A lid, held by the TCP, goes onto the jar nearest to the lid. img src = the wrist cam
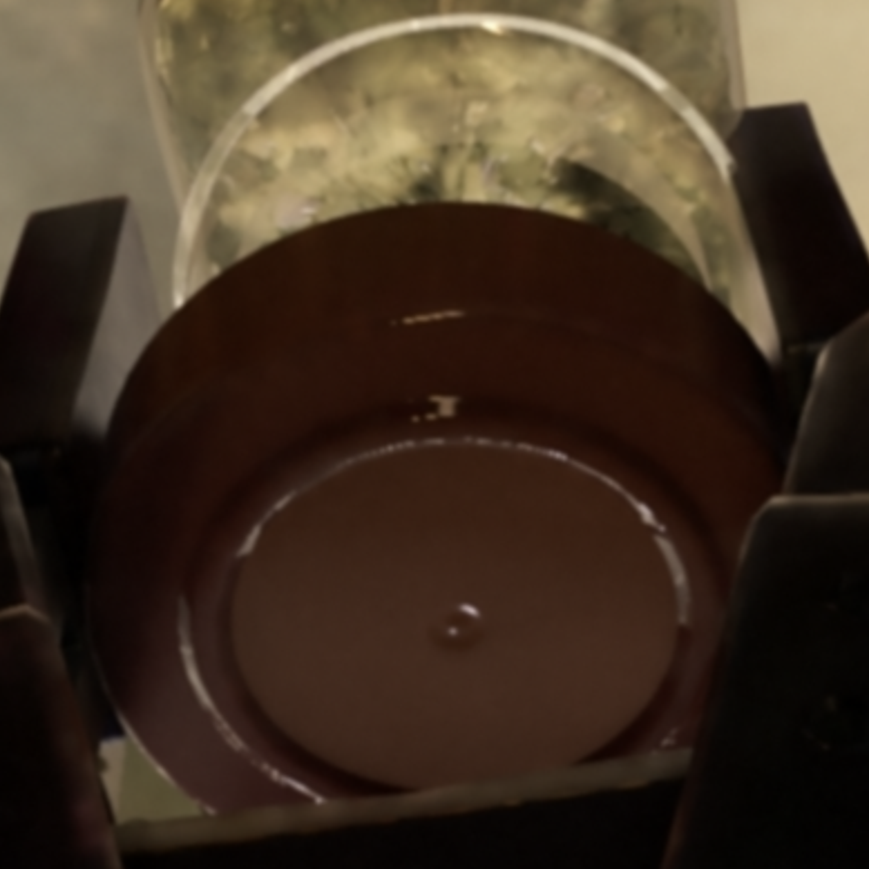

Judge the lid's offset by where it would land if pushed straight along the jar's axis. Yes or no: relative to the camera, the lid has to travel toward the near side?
Yes
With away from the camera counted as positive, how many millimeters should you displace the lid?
-7.3 mm
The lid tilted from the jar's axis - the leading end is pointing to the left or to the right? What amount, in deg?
left, 0.6 deg
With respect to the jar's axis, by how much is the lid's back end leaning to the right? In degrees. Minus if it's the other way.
0.6
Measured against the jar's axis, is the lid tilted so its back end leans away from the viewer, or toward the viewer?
away
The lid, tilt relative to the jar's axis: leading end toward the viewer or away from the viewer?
toward
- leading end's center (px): (453, 506)
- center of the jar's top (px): (473, 368)
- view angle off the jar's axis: 30.4 deg
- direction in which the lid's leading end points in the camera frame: [-0.06, -0.59, 0.80]
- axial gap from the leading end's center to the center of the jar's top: 5.0 mm
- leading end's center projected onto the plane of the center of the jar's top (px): (452, 464)
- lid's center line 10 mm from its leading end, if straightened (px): (454, 597)
